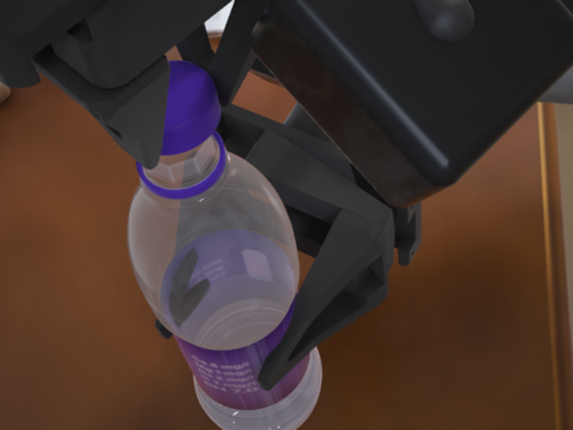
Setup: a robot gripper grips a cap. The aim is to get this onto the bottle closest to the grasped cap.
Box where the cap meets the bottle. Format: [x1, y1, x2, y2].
[70, 50, 240, 220]
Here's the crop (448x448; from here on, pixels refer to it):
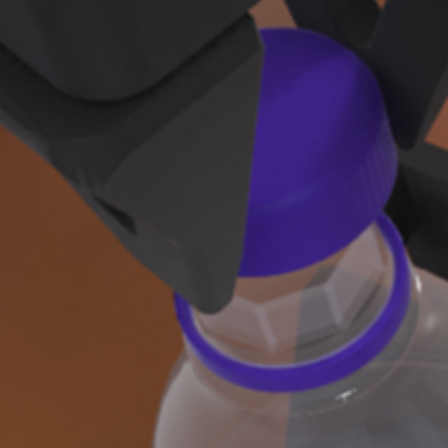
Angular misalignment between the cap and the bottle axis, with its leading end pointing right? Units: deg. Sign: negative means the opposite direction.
+1
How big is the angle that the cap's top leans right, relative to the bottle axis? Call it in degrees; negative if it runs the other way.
-1
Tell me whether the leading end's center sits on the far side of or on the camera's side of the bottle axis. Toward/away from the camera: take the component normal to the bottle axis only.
far side
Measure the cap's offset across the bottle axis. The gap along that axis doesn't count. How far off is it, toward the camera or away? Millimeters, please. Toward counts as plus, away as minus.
-1 mm
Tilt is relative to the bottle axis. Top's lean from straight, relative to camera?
4° away from the camera.
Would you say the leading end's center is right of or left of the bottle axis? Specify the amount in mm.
right, 2 mm
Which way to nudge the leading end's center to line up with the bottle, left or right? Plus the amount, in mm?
left, 2 mm
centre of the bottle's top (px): (271, 229)
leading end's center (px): (274, 181)
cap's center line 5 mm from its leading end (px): (263, 152)
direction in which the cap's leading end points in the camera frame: [0.15, 0.58, 0.80]
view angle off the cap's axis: 45°
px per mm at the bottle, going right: 8.4
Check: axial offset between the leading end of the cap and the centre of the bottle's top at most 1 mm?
no
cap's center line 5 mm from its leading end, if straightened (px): (265, 154)
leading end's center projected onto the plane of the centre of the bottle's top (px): (286, 215)
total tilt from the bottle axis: 4°
